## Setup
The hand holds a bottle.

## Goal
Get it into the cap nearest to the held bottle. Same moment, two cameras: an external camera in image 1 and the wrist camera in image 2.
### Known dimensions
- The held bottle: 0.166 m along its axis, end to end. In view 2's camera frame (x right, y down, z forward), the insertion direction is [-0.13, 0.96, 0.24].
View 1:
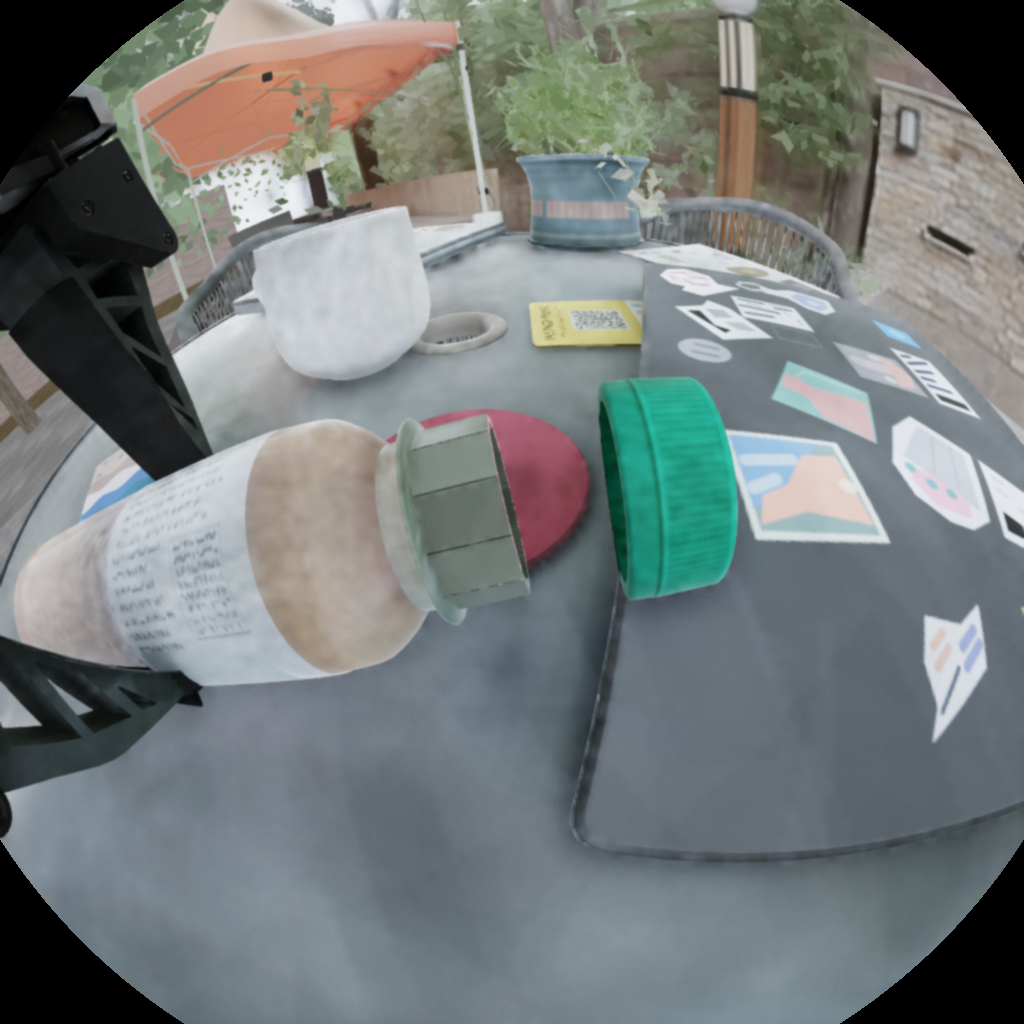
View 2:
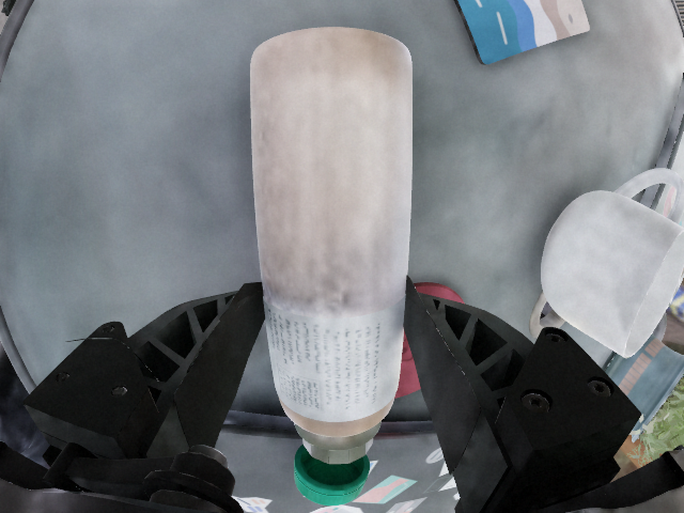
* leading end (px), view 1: (509, 503)
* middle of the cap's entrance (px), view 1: (613, 491)
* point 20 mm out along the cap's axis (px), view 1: (508, 505)
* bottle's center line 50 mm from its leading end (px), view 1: (287, 557)
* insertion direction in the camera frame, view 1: [0.98, -0.13, -0.17]
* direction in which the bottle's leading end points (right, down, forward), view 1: [0.97, -0.23, -0.05]
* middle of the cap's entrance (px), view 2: (332, 461)
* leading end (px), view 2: (337, 437)
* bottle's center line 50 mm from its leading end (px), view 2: (335, 359)
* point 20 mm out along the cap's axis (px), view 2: (337, 436)
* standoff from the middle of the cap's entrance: 19.7 mm
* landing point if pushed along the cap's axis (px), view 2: (333, 461)
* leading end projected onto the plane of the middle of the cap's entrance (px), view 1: (613, 489)
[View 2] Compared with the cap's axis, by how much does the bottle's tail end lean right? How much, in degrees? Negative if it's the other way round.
-8
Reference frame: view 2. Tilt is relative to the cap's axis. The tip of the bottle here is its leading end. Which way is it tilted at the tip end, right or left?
right
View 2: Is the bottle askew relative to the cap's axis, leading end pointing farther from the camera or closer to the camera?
farther
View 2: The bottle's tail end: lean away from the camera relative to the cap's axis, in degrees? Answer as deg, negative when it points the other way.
-5
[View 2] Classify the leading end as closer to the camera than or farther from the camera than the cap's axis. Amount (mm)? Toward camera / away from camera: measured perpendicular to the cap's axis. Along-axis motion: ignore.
closer, 0.2 mm
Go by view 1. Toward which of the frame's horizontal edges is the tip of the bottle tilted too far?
Toward the top edge
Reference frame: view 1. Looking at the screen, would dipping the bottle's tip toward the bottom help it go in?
Yes
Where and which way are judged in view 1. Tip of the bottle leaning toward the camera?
No
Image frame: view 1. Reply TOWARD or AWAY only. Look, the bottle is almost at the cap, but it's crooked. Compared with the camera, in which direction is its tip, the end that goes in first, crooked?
AWAY
